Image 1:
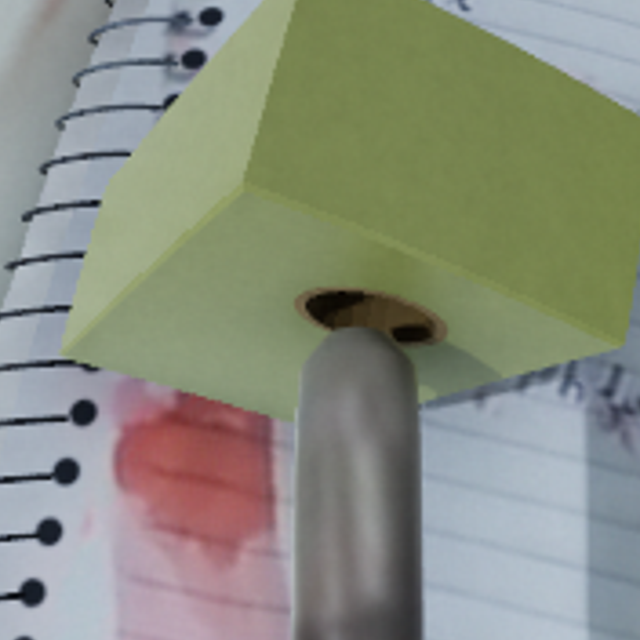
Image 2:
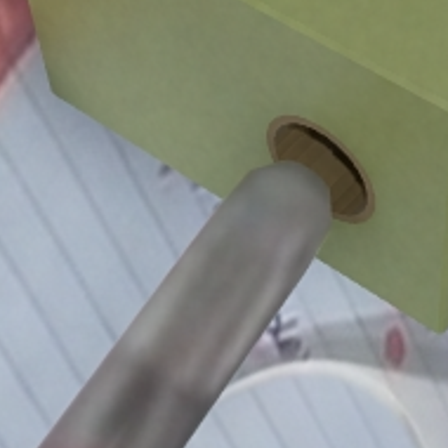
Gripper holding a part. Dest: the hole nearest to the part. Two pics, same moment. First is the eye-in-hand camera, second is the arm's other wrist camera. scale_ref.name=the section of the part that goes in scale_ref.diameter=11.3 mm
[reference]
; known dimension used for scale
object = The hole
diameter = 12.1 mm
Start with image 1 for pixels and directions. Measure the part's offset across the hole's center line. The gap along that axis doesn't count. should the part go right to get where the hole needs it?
yes
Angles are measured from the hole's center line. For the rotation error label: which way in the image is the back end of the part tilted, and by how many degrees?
Right, 11°
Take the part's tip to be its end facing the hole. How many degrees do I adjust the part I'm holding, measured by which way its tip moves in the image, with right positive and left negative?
11°
